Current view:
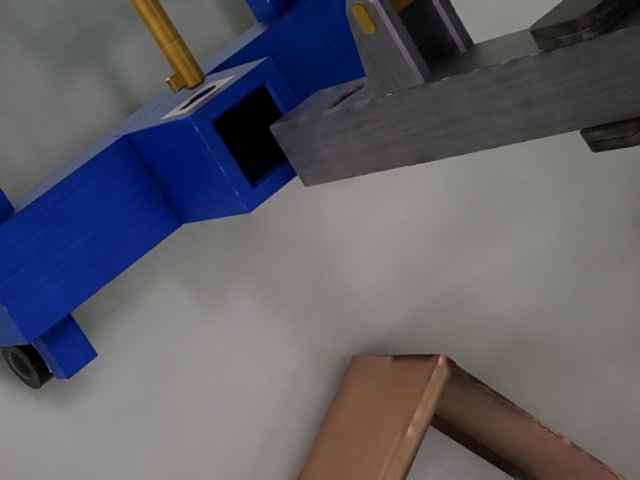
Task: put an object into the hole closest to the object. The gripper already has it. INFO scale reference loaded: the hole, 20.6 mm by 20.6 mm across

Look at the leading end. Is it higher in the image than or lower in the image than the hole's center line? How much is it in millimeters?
4.6 mm lower

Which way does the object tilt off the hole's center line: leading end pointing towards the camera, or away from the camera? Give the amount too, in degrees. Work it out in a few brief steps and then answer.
If it were straight, the object would be seen about 32° from end-on
It's seen about 33° from end-on
Its rear end leans 33 - 32 = 1° away from the camera, so its leading end points towards the camera
Final answer: 1 degree towards

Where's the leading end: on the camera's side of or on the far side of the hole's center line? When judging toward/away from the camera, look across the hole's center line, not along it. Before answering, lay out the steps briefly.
Leading end at [310, 139], hole at [259, 134]
Gap along the axis ≈ 11.1 mm
Pushed straight in, it lands at [290, 143]
Its miss has a component of 27.5 px away from the camera
Scale that way ≈ 3.06 px/mm
Offset = 27.5 / 3.06 = 9.0 mm
Final answer: far side

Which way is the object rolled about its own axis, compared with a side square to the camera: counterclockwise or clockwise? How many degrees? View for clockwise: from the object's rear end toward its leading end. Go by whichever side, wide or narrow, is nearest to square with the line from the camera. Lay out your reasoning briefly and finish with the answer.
Across its leading end, its midline runs from [292, 108] to [329, 169]
Square to the camera, that would run from [301, 104] to [319, 174]
So it's rolled about 20° counterclockwise
Final answer: 20 degrees counterclockwise

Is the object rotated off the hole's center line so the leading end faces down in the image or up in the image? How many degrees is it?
1 degree down

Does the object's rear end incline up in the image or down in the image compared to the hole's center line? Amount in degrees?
1 degree up

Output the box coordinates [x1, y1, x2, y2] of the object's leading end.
[267, 90, 353, 188]

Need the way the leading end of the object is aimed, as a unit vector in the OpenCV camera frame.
[-0.53, 0.09, 0.85]

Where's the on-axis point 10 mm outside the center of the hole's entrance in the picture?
[277, 129]

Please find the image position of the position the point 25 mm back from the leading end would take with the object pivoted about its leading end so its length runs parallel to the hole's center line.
[359, 128]

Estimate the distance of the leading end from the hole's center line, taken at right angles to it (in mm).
10.1
